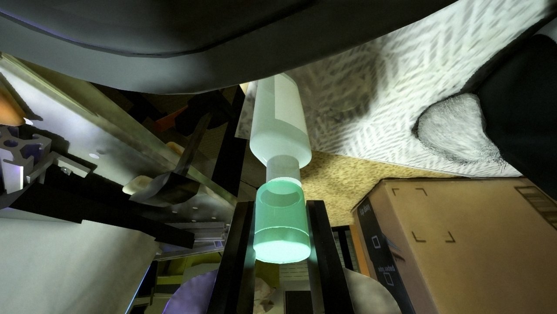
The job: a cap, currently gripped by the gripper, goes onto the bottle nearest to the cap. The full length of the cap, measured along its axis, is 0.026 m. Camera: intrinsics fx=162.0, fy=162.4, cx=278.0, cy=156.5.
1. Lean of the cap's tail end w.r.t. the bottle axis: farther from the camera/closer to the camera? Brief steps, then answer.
Leading end at (280, 195)
20 mm back along its center line: (280, 238)
If it were straight, that would be at (281, 241)
The difference has a component of 2.0 px closer to the camera
At about 0.59 px/mm, that's 2.0 / 0.59 = 3.4 mm
Its tail end leans asin(3.4 / 20) = 10° that way, so its leading end points farther from the camera
So: closer
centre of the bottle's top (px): (283, 186)
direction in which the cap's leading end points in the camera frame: [0.00, -0.66, 0.75]
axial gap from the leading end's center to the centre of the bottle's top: 4.4 mm
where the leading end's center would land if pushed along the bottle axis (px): (279, 186)
